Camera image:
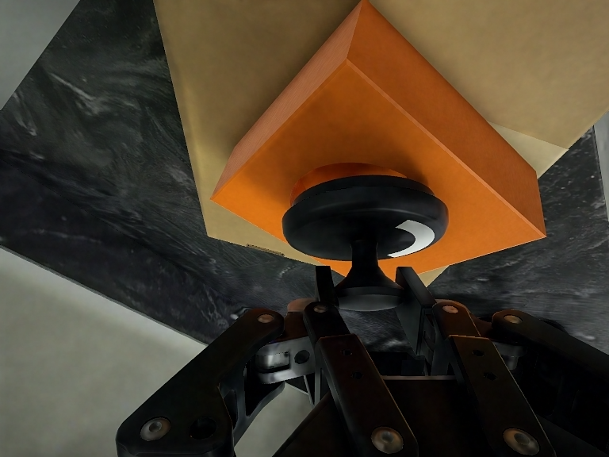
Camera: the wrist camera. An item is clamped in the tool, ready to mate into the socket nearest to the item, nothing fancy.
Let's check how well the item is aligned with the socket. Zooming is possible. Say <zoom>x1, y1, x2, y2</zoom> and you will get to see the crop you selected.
<zoom>200, 20, 510, 330</zoom>
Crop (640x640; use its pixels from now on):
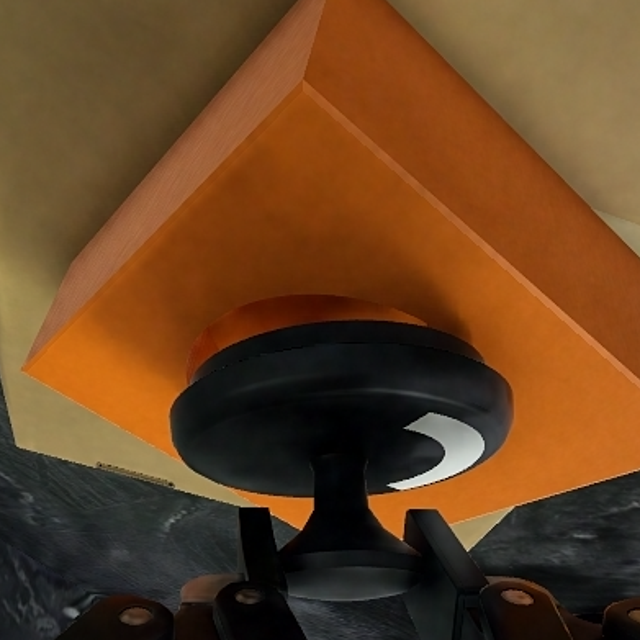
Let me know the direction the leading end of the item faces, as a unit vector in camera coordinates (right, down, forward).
[0.00, -0.93, 0.36]
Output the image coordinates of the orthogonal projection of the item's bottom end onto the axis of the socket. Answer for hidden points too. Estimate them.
x=323, y=433
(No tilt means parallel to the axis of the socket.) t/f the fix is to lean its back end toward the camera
true
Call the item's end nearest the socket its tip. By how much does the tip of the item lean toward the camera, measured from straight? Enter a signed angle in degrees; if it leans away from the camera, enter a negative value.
13°
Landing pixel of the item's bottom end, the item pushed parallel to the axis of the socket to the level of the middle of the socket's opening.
x=340, y=356
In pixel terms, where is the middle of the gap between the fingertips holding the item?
x=335, y=548
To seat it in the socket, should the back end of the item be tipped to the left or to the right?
left
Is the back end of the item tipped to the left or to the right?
right
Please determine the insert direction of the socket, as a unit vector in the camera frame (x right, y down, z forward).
[0.22, -0.82, 0.53]
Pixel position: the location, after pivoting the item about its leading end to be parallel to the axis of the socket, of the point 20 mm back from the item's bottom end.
x=321, y=463
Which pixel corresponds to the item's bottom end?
x=334, y=391
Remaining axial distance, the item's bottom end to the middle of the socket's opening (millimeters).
10.6 mm
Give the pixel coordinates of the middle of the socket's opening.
x=329, y=400
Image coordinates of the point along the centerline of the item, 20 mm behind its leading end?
x=339, y=473
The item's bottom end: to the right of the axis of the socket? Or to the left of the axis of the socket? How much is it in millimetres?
0.8 mm right
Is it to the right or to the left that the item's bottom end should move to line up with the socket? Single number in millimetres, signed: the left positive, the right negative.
0.8
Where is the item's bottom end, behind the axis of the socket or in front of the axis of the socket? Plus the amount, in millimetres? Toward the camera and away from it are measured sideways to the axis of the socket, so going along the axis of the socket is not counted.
18.1 mm in front
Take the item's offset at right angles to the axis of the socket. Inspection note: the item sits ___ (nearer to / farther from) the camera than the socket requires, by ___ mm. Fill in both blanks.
Nearer to, 18.1 mm
